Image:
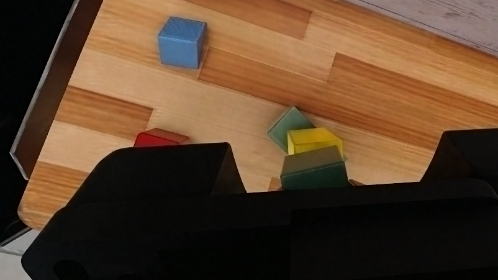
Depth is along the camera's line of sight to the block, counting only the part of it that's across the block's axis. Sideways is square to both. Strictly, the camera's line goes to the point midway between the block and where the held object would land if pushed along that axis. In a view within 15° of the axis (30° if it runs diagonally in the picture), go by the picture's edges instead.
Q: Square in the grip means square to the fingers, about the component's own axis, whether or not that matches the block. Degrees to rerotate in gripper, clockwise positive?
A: +9°
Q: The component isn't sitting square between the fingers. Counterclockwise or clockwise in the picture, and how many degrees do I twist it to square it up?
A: Clockwise, 9°
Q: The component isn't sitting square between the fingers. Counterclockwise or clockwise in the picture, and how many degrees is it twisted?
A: Counterclockwise, 9°
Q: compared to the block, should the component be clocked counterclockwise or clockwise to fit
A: clockwise
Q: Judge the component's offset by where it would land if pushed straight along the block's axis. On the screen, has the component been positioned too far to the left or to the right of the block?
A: It has been positioned too far to the left.
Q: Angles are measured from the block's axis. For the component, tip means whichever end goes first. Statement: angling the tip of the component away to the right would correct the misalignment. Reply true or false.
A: false
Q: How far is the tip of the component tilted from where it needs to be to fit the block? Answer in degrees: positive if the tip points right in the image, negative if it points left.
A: +8°
